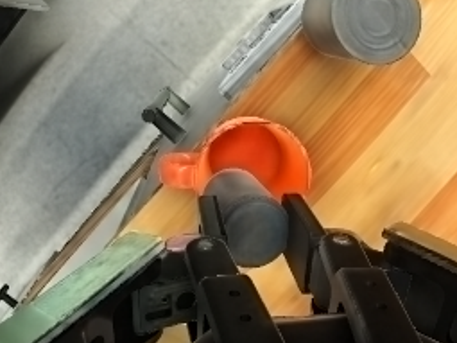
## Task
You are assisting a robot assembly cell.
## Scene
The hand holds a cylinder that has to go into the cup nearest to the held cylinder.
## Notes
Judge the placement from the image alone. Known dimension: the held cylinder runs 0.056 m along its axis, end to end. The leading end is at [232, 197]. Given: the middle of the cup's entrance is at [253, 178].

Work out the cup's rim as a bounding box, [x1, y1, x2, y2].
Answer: [197, 124, 307, 230]
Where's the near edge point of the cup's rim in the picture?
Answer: [238, 125]
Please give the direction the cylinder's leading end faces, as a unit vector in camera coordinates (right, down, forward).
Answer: [-0.05, -0.16, 0.99]
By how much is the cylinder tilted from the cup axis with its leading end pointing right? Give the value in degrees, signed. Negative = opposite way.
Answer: -6.1
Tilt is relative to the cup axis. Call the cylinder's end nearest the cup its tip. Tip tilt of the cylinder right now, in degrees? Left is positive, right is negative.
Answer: +6.1°
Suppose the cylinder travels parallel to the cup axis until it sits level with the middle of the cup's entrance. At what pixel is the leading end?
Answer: [230, 189]
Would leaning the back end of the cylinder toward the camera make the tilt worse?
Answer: Yes
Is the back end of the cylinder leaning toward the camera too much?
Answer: Yes
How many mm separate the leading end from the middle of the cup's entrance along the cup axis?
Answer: Unclear from this far: roughly 0 to 17 mm. A closer look would settle it.
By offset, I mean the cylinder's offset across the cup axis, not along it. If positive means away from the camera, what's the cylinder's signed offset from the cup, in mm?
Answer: +2.2 mm
